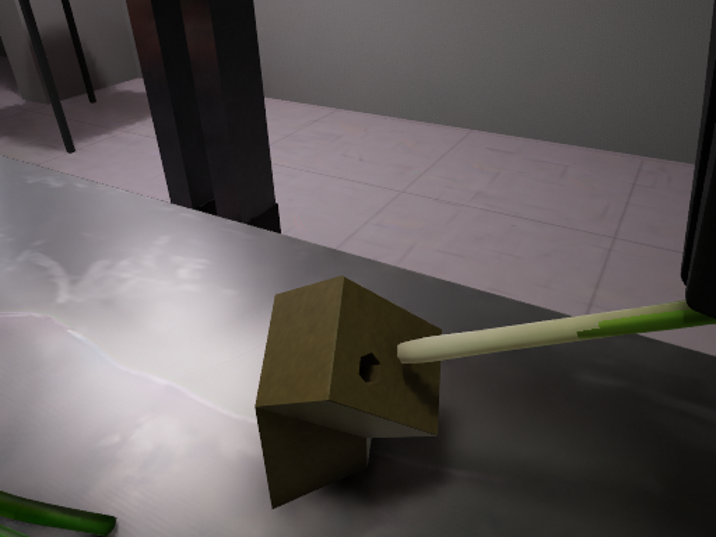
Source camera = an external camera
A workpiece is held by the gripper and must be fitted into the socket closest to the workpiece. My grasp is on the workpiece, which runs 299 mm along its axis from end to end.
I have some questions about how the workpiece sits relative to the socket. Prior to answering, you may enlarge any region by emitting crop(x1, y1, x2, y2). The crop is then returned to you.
crop(300, 240, 530, 470)
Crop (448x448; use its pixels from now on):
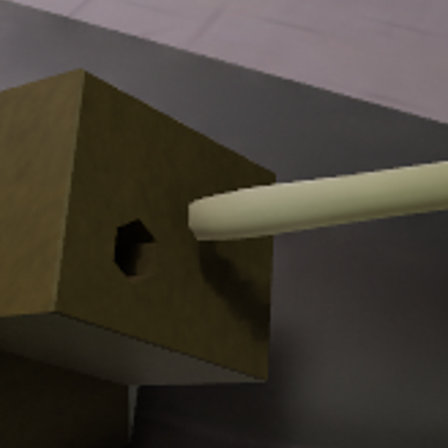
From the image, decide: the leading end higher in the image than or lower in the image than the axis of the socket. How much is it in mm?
Higher, 2.9 mm
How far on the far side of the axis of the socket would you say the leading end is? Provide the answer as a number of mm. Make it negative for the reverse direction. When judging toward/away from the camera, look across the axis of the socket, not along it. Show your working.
Leading end at [190, 220], socket at [135, 251]
Gap along the axis ≈ 3.0 mm
Pushed straight in, it lands at [173, 223]
Its miss has a component of 41.1 px further from the camera
Scale that way ≈ 4.72 px/mm
Offset = 41.1 / 4.72 = 8.7 mm
So: 8.7
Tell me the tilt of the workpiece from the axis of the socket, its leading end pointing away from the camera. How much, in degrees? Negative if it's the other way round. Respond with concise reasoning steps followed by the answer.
If it were straight, the workpiece would be seen about 52° from end-on
It's seen about 62° from end-on
Its rear end leans 62 - 52 = 10° further from the camera, so its leading end points nearer to the camera
So: -10
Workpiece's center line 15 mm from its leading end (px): [292, 206]
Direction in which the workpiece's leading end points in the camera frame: [-0.84, 0.20, 0.51]
